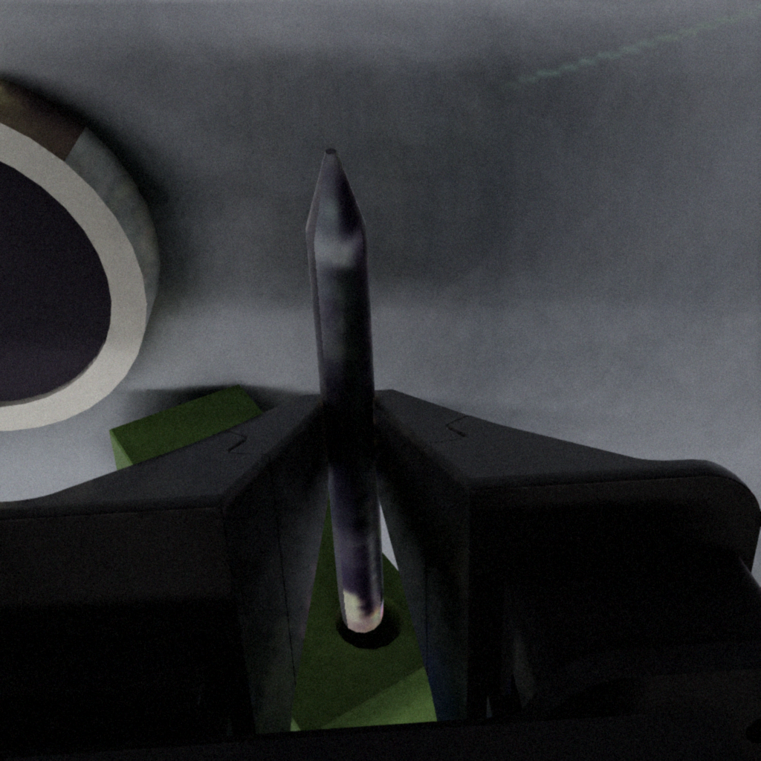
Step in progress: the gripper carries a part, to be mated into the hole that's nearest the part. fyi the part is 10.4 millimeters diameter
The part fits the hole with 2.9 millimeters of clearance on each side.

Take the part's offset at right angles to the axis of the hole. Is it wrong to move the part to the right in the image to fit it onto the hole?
No
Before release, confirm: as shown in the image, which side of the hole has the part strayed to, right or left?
Left
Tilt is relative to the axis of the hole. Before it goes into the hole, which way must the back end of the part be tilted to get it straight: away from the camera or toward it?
The back end must be tilted 7° away from the camera.
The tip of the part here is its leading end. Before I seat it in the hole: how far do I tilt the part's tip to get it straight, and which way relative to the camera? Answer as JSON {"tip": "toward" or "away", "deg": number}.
{"tip": "toward", "deg": 7}
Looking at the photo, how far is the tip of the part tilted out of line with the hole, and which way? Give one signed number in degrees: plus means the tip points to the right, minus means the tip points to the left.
3°
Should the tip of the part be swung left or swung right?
It should be swung left.
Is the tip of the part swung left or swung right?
It's swung right.
